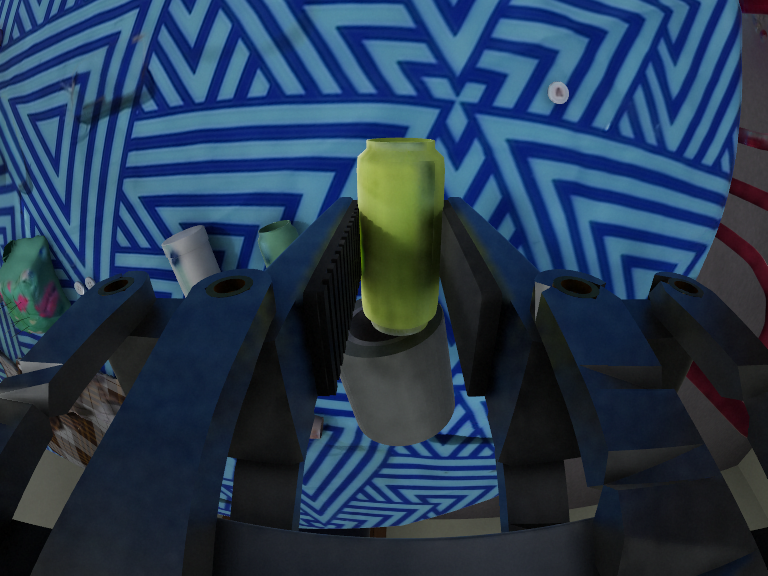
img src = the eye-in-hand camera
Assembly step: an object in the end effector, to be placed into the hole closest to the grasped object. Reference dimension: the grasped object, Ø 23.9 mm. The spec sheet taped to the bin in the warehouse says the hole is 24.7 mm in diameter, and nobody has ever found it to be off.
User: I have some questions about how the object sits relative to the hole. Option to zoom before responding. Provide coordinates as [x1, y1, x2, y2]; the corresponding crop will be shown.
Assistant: [250, 120, 550, 420]
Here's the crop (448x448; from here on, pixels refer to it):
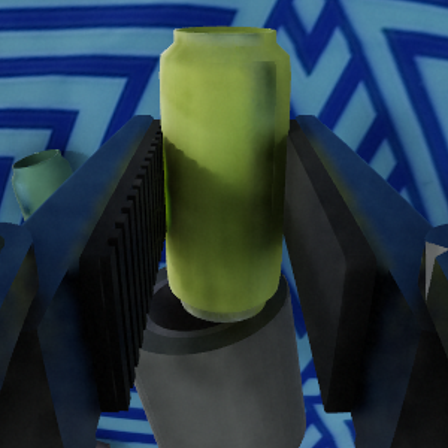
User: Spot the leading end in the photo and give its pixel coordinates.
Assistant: (223, 298)
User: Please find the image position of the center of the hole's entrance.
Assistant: (199, 298)
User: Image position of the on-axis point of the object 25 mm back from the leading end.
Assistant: (224, 190)
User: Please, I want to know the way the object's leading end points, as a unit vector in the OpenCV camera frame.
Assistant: [0.01, 0.89, 0.47]
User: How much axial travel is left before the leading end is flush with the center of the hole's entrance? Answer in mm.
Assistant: 2.7 mm
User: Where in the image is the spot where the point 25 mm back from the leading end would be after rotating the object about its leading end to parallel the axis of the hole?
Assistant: (200, 192)
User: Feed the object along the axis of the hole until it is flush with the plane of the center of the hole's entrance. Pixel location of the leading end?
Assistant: (225, 308)
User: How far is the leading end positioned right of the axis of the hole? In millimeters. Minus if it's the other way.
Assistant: 5.2
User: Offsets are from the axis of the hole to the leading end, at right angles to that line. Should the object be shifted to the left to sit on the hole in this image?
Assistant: Yes
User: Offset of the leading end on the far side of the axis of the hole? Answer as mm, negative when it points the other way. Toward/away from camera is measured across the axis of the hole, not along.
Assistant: -6.5
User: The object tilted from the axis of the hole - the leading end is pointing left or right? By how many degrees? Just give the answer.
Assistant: 10.9° left
